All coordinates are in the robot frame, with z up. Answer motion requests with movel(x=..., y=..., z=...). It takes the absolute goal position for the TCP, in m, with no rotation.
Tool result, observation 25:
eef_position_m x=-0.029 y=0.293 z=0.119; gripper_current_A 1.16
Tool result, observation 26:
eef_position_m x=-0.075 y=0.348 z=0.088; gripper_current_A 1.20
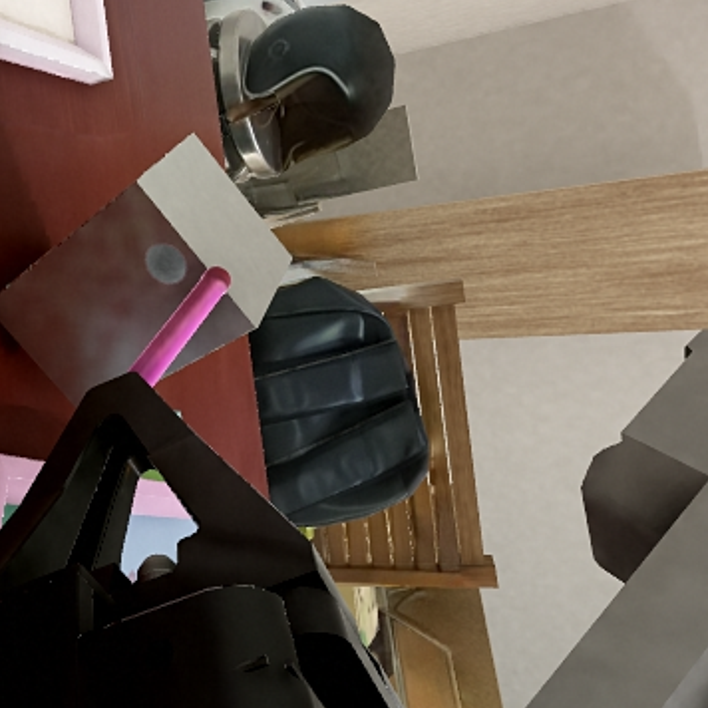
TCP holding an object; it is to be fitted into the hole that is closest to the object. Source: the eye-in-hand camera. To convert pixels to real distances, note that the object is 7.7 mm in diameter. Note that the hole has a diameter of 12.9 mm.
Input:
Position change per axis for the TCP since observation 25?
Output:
x=-0.046 y=0.055 z=-0.031
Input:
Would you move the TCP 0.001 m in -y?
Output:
movel(x=-0.075, y=0.347, z=0.088)
